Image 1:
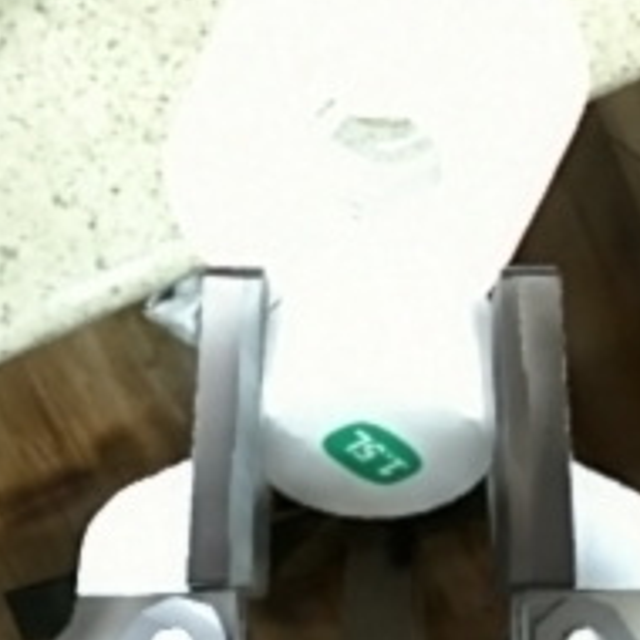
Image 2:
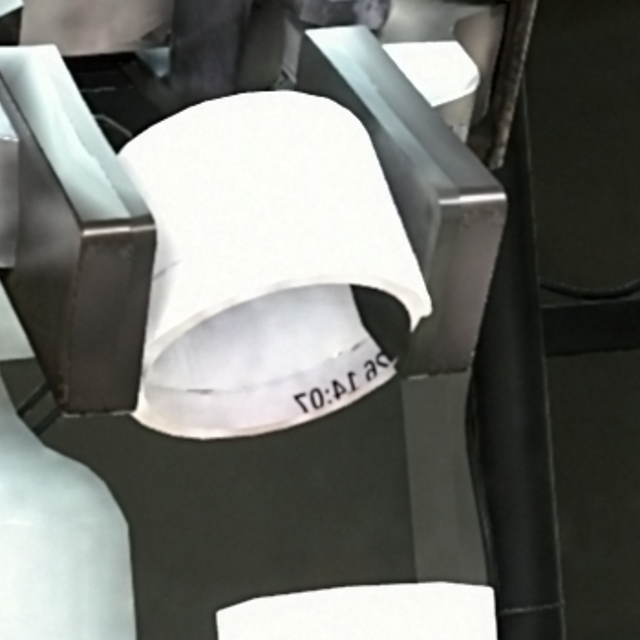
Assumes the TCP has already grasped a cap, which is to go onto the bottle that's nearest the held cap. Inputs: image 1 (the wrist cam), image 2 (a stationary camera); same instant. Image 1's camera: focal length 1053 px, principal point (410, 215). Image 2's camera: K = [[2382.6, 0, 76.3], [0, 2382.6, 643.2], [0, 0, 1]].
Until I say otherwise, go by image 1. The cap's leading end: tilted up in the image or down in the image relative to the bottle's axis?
up
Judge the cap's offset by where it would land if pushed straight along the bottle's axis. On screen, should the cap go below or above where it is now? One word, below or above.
above
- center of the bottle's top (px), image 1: (378, 180)
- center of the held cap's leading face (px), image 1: (375, 322)
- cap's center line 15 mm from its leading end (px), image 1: (374, 411)
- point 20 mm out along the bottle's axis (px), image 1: (378, 208)
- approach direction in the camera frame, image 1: [-0.03, -0.22, 0.98]
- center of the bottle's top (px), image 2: (354, 600)
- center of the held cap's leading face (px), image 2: (277, 361)
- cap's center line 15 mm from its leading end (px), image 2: (241, 234)
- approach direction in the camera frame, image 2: [0.09, 0.99, 0.10]
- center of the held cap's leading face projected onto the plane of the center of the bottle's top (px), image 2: (297, 591)
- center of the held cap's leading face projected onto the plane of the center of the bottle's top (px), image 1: (376, 275)
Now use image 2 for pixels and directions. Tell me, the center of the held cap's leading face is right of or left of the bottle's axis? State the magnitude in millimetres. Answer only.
left, 5.4 mm
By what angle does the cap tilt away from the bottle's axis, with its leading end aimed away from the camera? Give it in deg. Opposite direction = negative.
-27
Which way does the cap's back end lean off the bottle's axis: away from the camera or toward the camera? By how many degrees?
away, 27°
